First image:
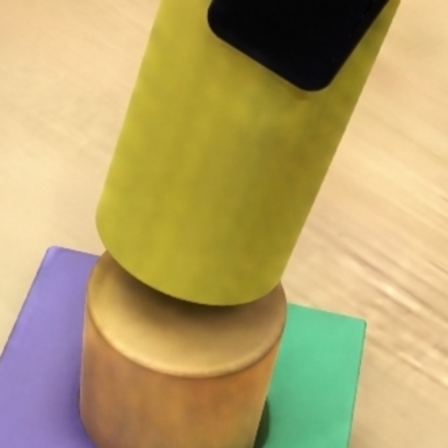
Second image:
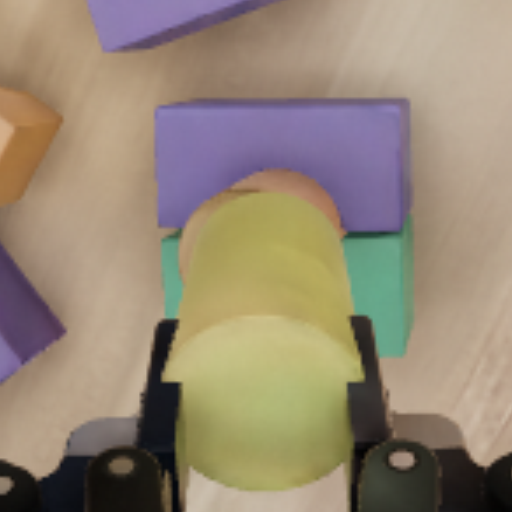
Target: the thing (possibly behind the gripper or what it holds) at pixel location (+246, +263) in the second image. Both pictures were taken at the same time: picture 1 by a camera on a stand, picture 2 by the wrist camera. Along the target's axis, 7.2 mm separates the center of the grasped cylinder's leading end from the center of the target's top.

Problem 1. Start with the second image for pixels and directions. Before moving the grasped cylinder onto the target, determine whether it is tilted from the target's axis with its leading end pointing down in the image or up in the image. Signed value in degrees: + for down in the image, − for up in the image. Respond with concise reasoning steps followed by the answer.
Leading end at [268, 262]
50 mm back along its center line: [265, 351]
If it were straight, that would be at [212, 317]
The difference has a component of 32.1 px down in the image
At about 4.59 px/mm, that's 32.1 / 4.59 = 7.0 mm
Its tail end leans asin(7.0 / 50) = 8° that way, so its leading end points up in the image
So: -8

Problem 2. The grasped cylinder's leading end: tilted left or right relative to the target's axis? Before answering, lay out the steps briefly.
Leading end at [268, 262]
50 mm back along its center line: [265, 351]
If it were straight, that would be at [212, 317]
The difference has a component of 50.3 px right
At about 4.79 px/mm, that's 50.3 / 4.79 = 10.5 mm
Its tail end leans asin(10.5 / 50) = 12° that way, so its leading end points left
So: left

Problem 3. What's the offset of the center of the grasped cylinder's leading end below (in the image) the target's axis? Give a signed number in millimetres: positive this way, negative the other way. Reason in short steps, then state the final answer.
Leading end at [268, 262], target at [246, 263]
Gap along the axis ≈ 7.2 mm
Pushed straight on, it lands at [274, 255]
Its miss has a component of 8.8 px up in the image
Scale that way ≈ 3.68 px/mm
Offset = 8.8 / 3.68 = 2.4 mm
So: -2.4
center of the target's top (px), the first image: [188, 295]
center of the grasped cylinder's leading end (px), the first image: [190, 240]
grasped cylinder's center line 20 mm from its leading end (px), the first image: [221, 158]
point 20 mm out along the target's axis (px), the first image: [199, 225]
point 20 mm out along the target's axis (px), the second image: [225, 281]
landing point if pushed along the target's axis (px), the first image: [186, 265]
